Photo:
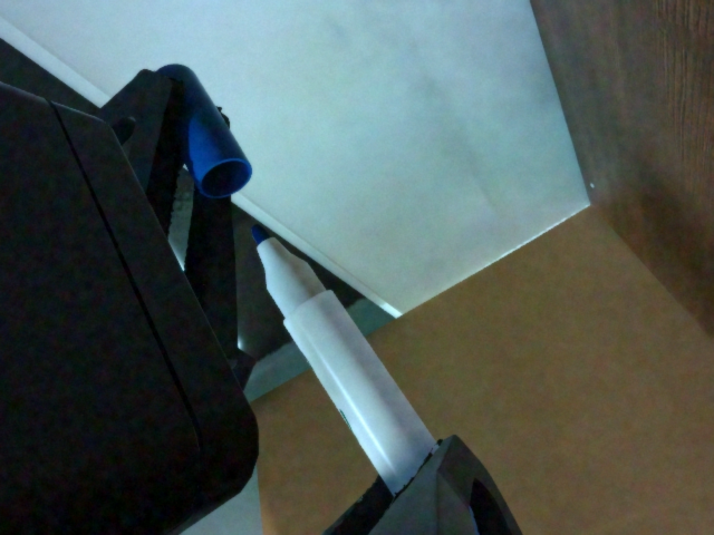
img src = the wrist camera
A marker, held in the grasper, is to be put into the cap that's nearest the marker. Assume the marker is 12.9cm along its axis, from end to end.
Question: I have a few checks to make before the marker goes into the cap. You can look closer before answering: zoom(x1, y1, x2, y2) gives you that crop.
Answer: zoom(120, 110, 350, 340)
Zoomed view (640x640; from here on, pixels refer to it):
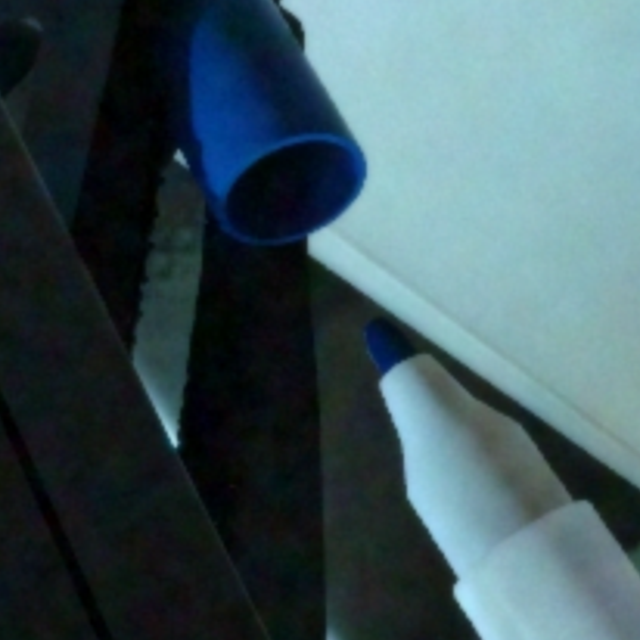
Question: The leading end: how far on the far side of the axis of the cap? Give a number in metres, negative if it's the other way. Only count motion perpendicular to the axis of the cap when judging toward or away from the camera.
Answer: +0.0083
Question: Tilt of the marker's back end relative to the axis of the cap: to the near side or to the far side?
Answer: far side
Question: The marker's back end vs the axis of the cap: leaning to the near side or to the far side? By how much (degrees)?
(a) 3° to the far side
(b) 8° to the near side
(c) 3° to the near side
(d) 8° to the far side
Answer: d
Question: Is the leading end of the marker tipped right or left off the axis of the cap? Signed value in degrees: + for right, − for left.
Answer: -4
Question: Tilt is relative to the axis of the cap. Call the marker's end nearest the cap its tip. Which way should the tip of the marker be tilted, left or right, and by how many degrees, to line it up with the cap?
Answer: Right, 4 degrees
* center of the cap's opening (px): (293, 191)
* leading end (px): (371, 319)
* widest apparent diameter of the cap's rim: 142 px
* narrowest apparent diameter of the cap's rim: 87 px
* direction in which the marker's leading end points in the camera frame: [-0.56, -0.80, 0.20]
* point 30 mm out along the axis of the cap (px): (431, 440)
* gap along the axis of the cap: 0.0115 m
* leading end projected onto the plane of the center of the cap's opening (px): (322, 233)
